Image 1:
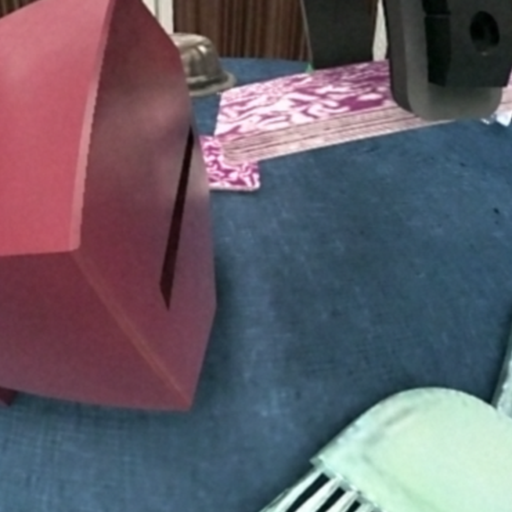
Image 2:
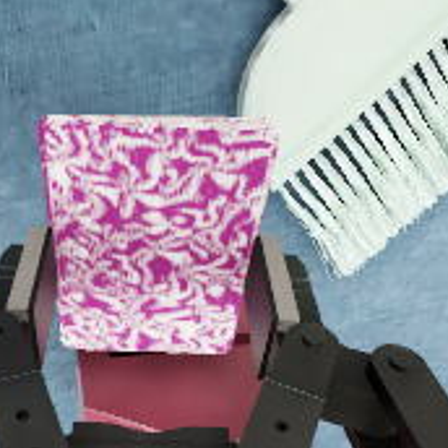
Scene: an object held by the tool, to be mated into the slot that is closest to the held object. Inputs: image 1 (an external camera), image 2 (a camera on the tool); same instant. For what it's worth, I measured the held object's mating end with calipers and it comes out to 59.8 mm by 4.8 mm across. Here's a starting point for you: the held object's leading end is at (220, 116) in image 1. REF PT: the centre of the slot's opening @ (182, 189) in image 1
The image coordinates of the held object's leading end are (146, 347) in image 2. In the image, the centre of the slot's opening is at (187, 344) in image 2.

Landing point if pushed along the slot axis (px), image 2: (145, 366)
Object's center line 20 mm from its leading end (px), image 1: (296, 99)
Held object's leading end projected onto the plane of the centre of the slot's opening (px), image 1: (181, 122)

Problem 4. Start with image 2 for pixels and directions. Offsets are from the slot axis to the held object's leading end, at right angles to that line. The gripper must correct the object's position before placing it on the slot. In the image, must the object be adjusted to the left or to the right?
To the right

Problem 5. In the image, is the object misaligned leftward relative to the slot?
Yes
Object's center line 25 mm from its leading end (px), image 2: (149, 298)

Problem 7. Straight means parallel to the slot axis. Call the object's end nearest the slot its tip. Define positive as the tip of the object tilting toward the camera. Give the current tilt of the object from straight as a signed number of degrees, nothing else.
-5
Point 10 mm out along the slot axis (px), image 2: (190, 325)

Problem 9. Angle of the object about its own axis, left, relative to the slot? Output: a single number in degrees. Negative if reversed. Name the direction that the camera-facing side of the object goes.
10

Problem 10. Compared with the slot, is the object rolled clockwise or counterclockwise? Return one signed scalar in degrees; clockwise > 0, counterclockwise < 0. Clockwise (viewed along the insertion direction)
10

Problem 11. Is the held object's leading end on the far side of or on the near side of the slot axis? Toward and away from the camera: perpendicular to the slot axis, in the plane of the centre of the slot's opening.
Near side

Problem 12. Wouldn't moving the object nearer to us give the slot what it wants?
No
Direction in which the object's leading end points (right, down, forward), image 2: [-0.02, 0.68, 0.74]
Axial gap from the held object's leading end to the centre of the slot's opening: 10 mm

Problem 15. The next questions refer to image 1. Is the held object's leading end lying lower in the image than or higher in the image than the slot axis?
Higher

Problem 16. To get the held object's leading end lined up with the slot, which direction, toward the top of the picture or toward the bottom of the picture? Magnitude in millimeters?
16 mm down
